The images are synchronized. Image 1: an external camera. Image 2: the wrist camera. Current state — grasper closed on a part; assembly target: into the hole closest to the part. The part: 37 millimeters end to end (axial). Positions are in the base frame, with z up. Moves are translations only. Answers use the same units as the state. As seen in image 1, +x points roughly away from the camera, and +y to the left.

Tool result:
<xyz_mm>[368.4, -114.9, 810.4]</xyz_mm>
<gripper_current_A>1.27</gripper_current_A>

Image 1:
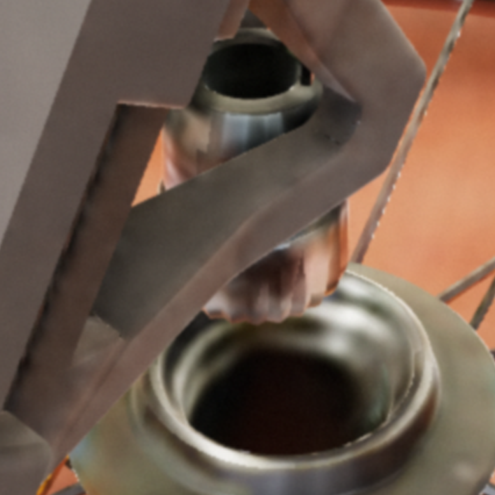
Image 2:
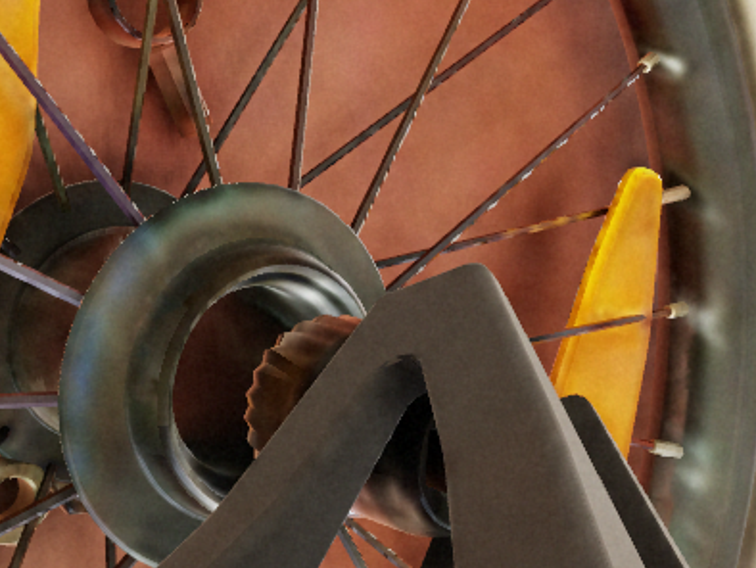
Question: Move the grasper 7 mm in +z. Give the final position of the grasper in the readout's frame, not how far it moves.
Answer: [368.4, -114.9, 817.4]
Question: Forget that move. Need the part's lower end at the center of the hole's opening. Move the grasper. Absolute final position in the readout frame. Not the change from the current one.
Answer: [366.9, -118.7, 796.1]
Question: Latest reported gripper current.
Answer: 1.27 A
